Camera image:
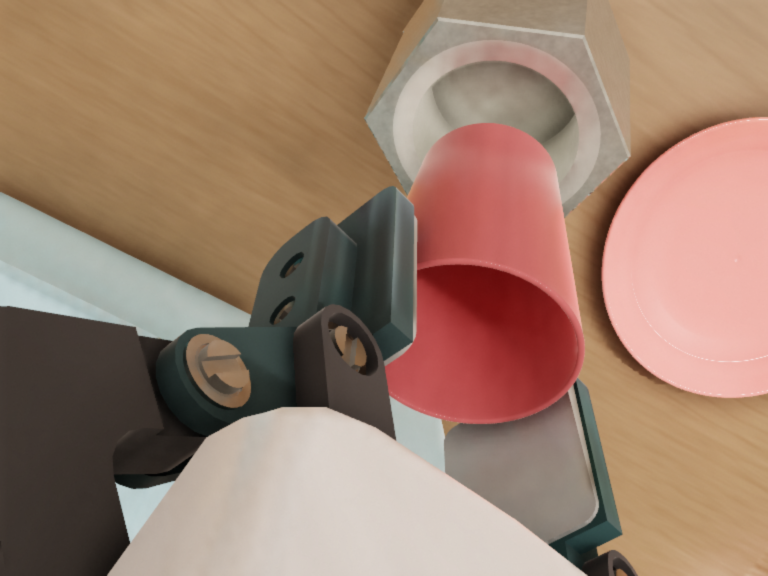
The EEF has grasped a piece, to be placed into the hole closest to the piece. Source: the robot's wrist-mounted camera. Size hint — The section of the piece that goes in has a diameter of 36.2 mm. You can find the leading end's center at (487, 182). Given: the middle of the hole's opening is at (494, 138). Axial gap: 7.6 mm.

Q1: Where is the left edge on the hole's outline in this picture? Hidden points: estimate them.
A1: (413, 121)
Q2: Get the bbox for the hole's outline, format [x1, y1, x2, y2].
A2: [412, 60, 579, 206]
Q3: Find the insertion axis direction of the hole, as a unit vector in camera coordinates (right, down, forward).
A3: [0.21, -0.64, 0.74]
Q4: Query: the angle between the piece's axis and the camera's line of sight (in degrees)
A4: 34°
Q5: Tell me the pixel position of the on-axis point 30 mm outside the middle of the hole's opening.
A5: (477, 214)
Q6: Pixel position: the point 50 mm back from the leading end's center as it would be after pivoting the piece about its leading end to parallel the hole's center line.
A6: (455, 332)
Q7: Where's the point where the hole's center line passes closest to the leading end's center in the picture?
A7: (490, 155)
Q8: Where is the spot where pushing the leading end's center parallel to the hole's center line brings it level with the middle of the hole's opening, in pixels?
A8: (491, 164)
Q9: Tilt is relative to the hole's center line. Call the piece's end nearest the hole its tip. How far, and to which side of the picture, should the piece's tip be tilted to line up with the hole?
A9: 3° to the right
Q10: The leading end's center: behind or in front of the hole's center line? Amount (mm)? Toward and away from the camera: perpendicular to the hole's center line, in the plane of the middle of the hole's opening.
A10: behind, 7.0 mm
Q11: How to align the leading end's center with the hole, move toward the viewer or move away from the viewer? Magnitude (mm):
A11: toward, 7.0 mm
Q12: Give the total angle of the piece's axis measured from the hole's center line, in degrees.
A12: 3°
